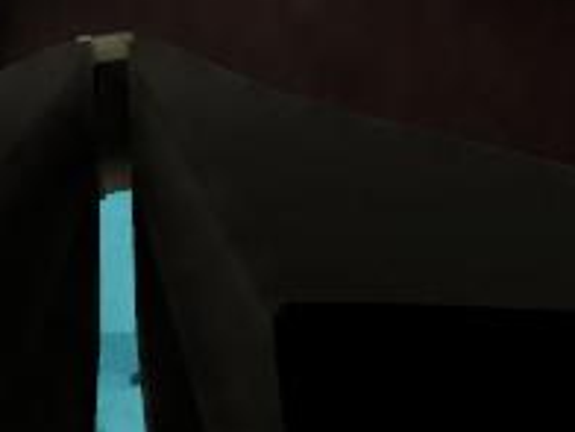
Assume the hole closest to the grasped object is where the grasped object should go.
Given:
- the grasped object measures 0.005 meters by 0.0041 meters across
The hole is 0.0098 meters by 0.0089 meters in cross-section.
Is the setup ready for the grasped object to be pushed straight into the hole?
No. Tilt the grasped object's rear end 2° farther from the camera, pivoting on its leading end. Roll it 11° clockwise, as seen from its rear end. Then guide it straight in.
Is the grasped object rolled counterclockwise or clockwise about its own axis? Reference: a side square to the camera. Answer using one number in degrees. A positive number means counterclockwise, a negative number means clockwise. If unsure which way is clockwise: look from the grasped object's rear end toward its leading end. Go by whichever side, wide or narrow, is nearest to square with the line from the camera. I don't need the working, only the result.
11
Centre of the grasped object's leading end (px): (114,183)
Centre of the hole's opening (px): (125,360)
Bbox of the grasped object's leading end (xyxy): [87, 165, 141, 202]
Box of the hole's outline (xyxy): [85, 331, 166, 391]
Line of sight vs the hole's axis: 32°
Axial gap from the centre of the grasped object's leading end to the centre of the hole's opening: 31 mm
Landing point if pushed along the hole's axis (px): (125,350)
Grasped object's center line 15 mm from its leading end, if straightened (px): (107,66)
